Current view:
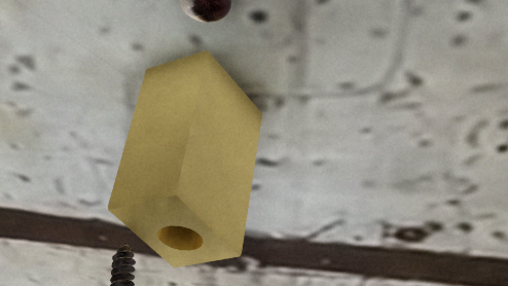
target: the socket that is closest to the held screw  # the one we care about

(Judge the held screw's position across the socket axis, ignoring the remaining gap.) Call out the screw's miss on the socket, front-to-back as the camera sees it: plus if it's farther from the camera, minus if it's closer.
+6 mm

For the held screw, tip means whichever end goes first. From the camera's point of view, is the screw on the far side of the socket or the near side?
The far side

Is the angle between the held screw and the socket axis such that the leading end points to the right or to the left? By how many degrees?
9 deg left

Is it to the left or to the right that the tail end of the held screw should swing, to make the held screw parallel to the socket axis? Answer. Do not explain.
Left

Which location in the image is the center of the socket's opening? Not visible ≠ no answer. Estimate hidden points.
(180, 238)

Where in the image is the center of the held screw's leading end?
(124, 244)

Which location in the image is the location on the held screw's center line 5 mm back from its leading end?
(122, 270)

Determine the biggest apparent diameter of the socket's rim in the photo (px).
46

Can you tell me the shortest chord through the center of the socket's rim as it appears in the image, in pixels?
23

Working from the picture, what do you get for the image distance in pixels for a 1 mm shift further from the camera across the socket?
2.8

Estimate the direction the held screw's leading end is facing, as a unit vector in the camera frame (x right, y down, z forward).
[-0.01, -0.71, 0.71]

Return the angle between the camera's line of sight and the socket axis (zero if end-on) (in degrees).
61

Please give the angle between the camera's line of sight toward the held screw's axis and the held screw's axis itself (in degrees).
61

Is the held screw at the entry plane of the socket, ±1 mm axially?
Yes

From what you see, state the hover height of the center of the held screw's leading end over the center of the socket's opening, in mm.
0

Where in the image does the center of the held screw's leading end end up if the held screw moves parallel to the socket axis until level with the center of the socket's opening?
(124, 242)

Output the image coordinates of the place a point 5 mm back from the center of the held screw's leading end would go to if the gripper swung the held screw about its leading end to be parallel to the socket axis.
(117, 269)

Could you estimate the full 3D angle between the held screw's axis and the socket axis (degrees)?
9
